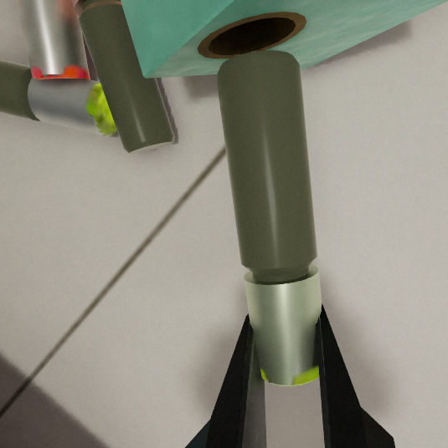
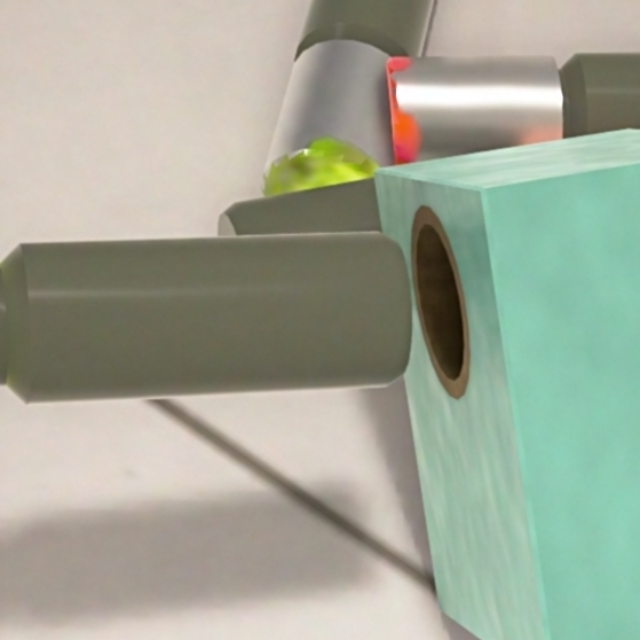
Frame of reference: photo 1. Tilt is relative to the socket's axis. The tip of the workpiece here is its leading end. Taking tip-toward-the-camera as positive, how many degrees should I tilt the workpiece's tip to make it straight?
4.0 degrees
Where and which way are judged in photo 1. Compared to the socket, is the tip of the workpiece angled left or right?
Right.
